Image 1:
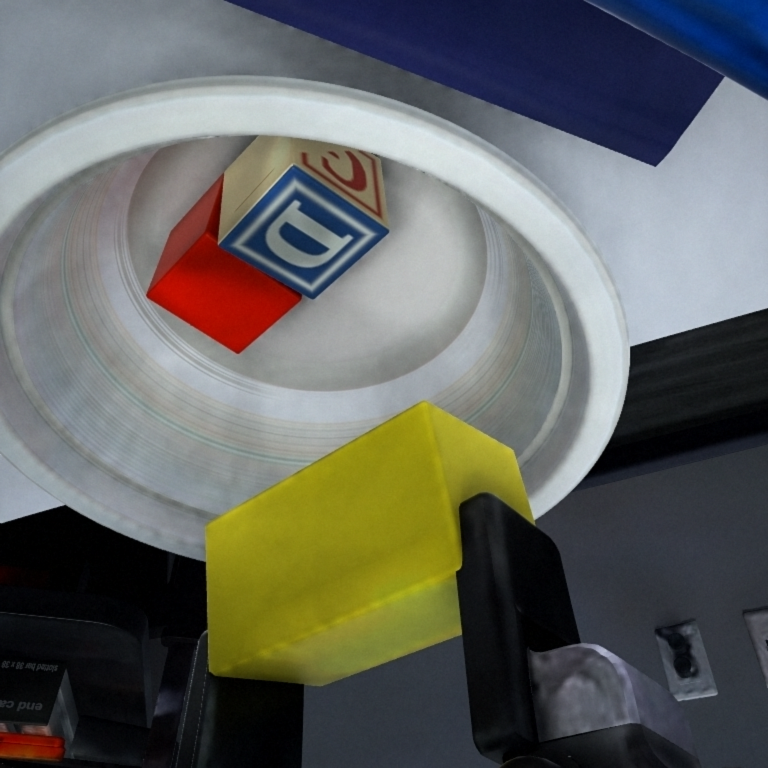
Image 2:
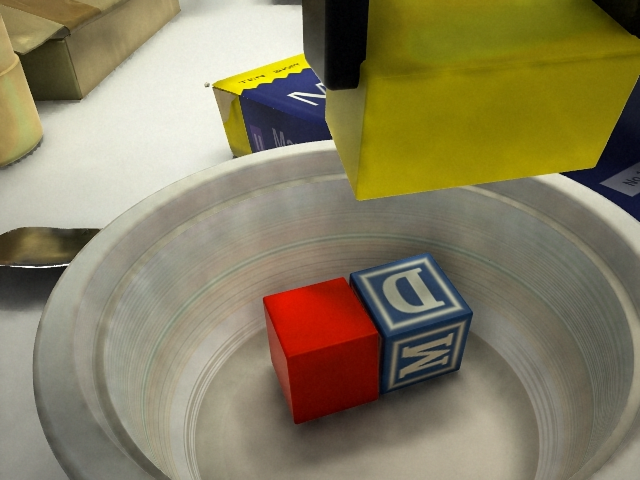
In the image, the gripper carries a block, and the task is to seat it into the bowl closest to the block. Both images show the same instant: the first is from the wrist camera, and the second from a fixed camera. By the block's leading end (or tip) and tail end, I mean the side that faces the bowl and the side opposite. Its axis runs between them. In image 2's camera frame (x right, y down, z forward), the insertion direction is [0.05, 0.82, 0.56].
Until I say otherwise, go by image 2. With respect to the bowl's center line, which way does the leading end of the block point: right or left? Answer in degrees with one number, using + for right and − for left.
-6.4
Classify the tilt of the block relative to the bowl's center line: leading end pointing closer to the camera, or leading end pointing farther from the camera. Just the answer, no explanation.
Farther
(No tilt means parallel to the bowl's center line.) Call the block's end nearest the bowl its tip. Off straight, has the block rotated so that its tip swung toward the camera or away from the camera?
Away from the camera
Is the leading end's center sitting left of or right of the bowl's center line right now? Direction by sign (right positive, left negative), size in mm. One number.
22.2
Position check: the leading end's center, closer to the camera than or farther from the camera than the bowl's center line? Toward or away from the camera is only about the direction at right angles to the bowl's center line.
Farther
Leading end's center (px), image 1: [356, 486]
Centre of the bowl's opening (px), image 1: [286, 410]
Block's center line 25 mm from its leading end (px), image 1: [375, 616]
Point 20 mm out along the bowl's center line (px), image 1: [276, 479]
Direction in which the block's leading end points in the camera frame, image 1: [-0.16, -0.82, 0.55]
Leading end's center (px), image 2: [455, 143]
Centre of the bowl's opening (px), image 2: [358, 270]
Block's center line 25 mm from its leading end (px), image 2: [480, 42]
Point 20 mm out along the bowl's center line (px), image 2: [356, 202]
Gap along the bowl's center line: 31.8 mm
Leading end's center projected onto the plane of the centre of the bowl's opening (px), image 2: [446, 256]
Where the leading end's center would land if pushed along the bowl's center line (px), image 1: [362, 368]
